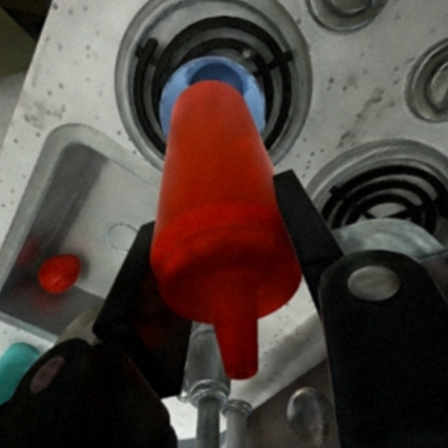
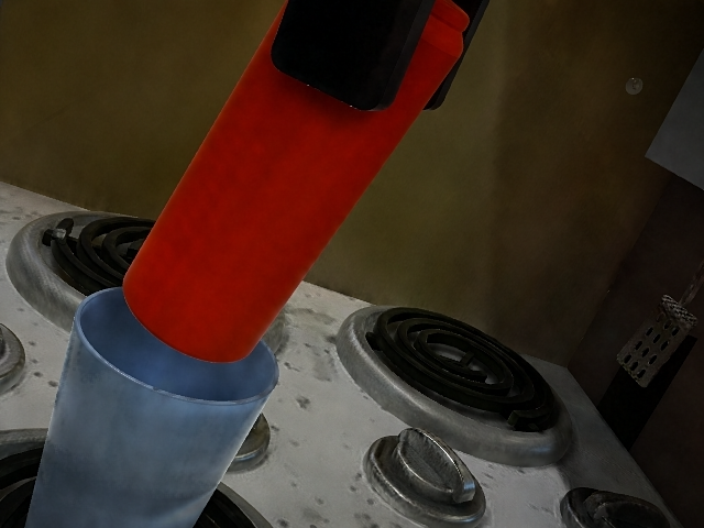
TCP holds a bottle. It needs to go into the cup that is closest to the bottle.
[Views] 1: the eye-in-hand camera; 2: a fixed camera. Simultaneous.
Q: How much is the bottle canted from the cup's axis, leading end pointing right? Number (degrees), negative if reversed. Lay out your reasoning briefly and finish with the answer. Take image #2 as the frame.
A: Leading end at (188, 315)
50 mm back along its center line: (303, 135)
If it were straight, that would be at (265, 111)
The difference has a component of 44.6 px right
At about 4.88 px/mm, that's 44.6 / 4.88 = 9.1 mm
Its tail end leans asin(9.1 / 50) = 10° that way, so its leading end points left
So: -10
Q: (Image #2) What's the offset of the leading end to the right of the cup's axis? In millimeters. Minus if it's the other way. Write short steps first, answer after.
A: Leading end at (188, 315), cup at (181, 341)
Gap along the axis ≈ 7.1 mm
Pushed straight in, it lands at (178, 341)
Its miss has a component of 2.8 px left
Scale that way ≈ 4.4 px/mm
Offset = 2.8 / 4.4 = 0.6 mm
So: -0.6
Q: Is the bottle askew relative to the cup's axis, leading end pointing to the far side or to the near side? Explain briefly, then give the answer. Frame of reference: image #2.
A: If it were straight, the bottle would be seen about 64° from end-on
It's seen about 60° from end-on
Its tail end leans 64 - 60 = 4° to the near side, so its leading end points to the far side
So: far side
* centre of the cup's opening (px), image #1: (212, 116)
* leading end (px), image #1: (210, 119)
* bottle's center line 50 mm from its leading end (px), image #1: (218, 184)
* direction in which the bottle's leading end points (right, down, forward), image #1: [-0.07, -0.64, 0.77]
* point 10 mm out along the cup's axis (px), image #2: (195, 304)
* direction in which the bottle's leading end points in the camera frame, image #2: [-0.55, 0.76, 0.35]
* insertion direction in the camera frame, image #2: [-0.38, 0.87, 0.31]
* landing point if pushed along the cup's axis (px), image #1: (211, 116)
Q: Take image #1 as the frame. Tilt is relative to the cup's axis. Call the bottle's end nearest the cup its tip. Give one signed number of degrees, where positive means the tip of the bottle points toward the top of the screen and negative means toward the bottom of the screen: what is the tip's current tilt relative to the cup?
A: 11
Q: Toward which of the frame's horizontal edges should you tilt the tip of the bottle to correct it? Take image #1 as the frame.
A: Toward the bottom edge
